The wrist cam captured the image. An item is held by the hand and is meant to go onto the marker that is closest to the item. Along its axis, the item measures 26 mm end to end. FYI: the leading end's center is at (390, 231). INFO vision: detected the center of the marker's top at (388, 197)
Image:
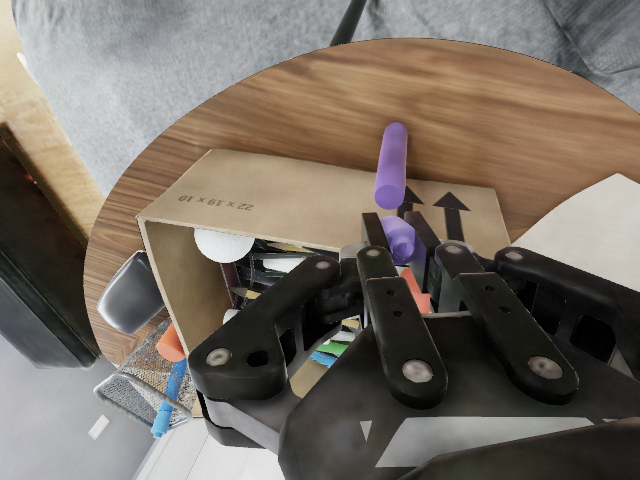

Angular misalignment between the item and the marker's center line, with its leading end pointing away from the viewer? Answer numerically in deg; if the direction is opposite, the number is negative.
19
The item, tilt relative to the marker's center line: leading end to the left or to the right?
Left
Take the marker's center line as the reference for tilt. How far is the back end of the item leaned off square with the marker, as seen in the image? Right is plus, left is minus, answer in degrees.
13°
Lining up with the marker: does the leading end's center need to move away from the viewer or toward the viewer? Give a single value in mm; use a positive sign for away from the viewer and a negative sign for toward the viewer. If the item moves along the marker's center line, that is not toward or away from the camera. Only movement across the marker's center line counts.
-2.5
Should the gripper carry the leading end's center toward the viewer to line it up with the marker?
Yes
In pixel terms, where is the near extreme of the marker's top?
(390, 184)
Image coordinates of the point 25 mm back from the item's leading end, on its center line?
(401, 249)
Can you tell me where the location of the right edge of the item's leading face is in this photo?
(406, 232)
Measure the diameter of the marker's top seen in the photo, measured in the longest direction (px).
30 px
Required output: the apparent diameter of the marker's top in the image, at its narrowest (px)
25 px
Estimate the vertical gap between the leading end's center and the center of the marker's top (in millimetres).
26.3 mm
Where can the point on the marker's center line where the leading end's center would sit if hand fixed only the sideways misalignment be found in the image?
(384, 226)
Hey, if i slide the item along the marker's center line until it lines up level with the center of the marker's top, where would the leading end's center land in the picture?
(393, 202)
